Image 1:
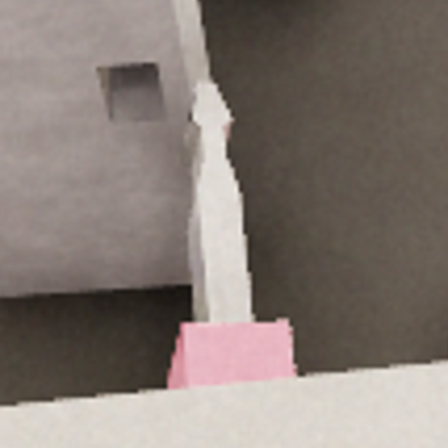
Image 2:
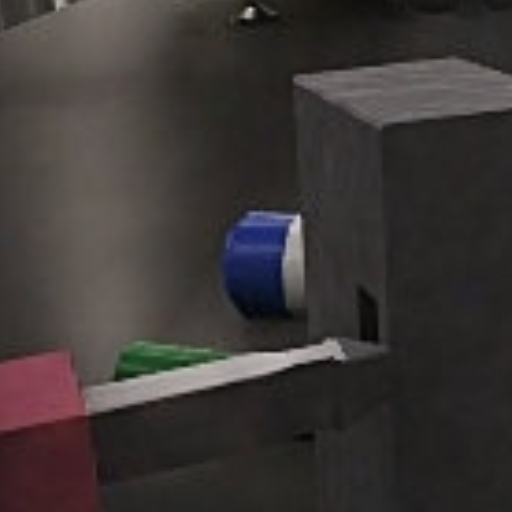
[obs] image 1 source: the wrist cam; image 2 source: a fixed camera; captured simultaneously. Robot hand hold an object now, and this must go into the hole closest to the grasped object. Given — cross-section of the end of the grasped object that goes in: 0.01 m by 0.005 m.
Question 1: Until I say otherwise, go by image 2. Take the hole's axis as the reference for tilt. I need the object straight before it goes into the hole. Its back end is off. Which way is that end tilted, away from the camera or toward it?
Toward the camera.

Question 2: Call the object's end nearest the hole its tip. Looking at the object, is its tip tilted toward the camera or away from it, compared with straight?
away

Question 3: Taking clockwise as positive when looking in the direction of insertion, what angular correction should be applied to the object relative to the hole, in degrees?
-13°

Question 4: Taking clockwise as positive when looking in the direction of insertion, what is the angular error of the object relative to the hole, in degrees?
13°

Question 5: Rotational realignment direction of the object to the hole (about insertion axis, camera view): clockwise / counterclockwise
counterclockwise

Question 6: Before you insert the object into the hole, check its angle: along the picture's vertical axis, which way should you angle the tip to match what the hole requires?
Down

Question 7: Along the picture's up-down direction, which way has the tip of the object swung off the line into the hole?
Upward

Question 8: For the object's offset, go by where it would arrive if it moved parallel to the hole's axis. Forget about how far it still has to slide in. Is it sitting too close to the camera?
Yes

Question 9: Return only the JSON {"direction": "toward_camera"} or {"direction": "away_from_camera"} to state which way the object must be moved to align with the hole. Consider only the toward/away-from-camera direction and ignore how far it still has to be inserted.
{"direction": "away_from_camera"}

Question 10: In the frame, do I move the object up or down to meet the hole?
up

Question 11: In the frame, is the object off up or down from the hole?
down

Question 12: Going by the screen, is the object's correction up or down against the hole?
The correction is up on the screen.
